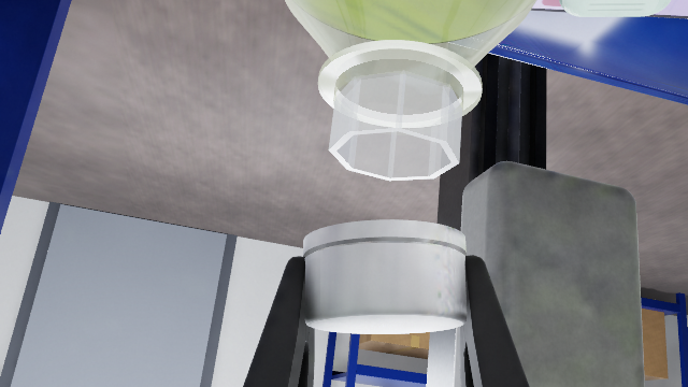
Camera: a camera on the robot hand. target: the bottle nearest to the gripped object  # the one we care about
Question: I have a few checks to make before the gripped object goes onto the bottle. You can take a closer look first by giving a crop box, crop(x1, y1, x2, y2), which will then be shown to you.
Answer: crop(230, 87, 530, 387)
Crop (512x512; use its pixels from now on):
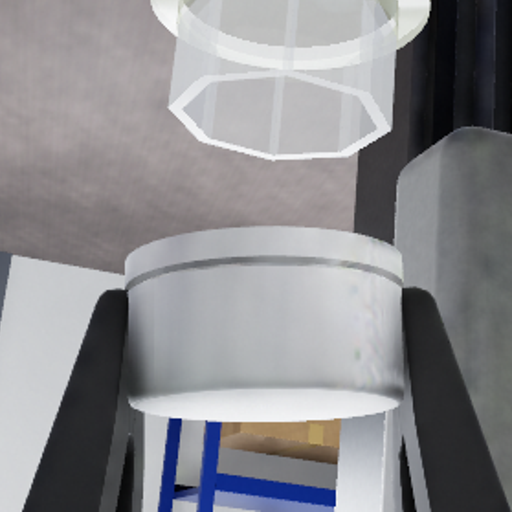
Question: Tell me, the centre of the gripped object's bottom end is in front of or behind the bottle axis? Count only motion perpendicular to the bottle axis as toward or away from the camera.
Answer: behind
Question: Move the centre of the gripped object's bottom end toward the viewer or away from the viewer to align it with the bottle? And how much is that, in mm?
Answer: 7.6 mm toward
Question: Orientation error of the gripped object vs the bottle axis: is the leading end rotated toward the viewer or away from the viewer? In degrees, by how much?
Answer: 2 deg toward
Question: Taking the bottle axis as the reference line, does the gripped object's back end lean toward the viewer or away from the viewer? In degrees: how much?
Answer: 2 deg away
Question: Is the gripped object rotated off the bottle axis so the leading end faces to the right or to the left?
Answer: left
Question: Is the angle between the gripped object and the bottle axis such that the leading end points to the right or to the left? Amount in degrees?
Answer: 6 deg left
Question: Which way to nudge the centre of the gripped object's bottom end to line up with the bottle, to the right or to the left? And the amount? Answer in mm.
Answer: 0.2 mm right
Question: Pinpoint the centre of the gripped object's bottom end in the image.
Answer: x=262, y=264
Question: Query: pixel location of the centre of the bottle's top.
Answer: x=278, y=118
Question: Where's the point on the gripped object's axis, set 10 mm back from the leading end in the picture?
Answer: x=264, y=352
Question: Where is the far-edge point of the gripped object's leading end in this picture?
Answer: x=259, y=294
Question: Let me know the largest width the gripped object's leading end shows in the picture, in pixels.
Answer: 275
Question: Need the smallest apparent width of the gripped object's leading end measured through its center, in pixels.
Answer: 68
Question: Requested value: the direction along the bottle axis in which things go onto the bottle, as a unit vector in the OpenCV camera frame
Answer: [0.11, -0.93, 0.35]
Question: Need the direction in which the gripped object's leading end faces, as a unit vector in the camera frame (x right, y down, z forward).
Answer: [0.00, -0.95, 0.31]
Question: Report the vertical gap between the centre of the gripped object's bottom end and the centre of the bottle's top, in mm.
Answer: 14.7
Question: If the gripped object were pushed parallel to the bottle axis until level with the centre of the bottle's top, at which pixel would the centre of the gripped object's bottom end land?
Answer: x=273, y=144
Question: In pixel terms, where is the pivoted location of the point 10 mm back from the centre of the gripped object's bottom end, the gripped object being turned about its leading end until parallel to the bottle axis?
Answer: x=254, y=351
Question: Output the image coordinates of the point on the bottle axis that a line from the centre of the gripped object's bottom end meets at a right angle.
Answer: x=266, y=244
